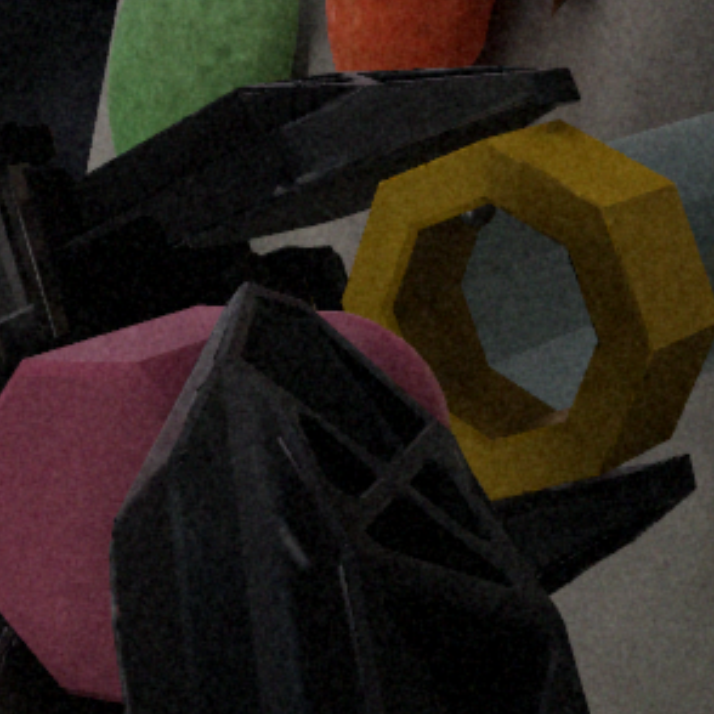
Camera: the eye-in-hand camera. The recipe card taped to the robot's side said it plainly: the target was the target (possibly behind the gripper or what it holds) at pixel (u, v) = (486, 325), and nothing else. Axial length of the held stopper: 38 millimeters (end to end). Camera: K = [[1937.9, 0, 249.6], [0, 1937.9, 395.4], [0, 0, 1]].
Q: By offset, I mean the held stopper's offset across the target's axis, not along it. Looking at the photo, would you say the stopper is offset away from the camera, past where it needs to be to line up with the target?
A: No
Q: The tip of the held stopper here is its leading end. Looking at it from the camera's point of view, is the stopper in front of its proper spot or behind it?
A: front
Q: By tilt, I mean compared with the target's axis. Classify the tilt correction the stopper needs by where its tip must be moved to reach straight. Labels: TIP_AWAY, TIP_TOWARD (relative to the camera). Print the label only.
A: TIP_TOWARD
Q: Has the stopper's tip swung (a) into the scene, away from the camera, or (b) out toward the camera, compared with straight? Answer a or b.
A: a
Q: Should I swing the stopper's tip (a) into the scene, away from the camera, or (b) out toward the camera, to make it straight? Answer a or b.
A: b
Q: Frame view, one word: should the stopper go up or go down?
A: up
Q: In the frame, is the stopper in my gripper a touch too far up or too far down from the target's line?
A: down
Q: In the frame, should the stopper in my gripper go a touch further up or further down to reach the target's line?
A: up
